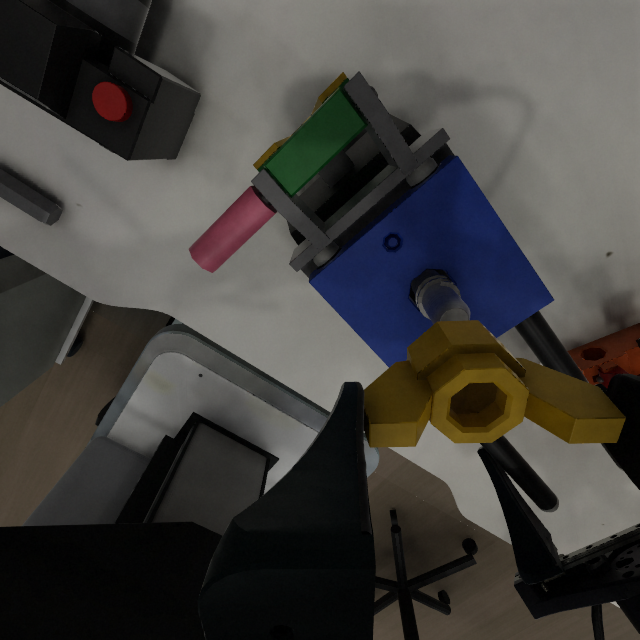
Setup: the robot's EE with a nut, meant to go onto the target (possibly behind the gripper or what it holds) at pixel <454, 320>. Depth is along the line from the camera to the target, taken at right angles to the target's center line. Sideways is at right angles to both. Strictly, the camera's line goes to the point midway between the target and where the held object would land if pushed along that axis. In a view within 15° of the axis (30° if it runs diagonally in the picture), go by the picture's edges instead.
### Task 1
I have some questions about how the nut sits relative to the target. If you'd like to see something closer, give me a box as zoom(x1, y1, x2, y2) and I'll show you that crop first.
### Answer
zoom(350, 250, 580, 480)
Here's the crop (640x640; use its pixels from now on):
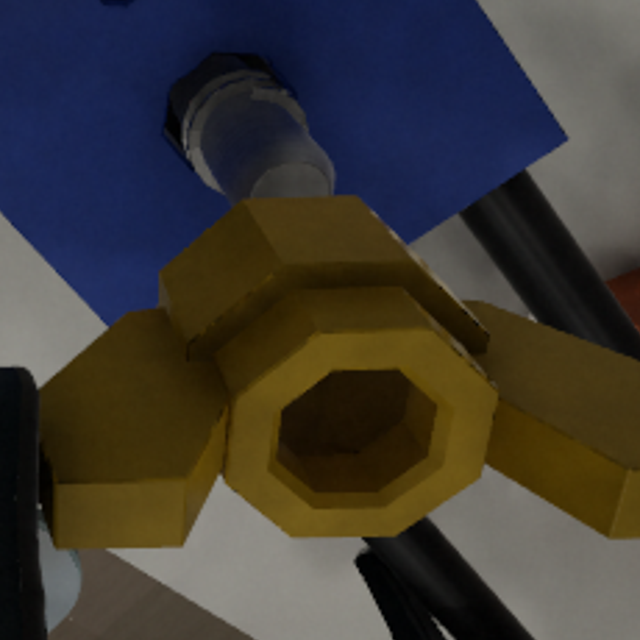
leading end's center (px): [284, 311]
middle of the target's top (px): [290, 197]
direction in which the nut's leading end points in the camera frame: [0.03, -0.41, 0.91]
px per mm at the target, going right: 7.0
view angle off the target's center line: 31°
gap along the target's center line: 22.6 mm
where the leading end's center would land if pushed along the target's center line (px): [239, 234]
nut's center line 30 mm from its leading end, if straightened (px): [371, 459]
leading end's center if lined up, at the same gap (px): [344, 270]

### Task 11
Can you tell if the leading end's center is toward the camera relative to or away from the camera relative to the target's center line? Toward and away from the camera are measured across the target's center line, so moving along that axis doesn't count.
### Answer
away

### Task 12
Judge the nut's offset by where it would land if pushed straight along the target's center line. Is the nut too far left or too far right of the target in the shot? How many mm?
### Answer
Left, 9.2 mm
